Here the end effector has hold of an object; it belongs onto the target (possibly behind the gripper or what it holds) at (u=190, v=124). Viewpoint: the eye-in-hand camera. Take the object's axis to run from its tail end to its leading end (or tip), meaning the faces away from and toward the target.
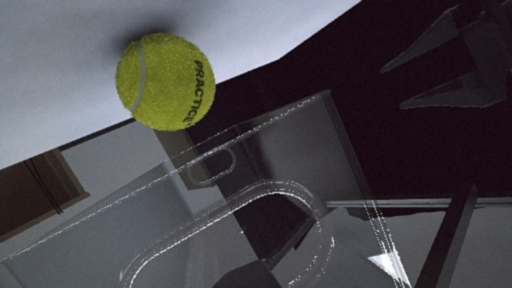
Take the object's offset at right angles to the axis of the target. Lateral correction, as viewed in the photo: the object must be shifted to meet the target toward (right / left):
Right
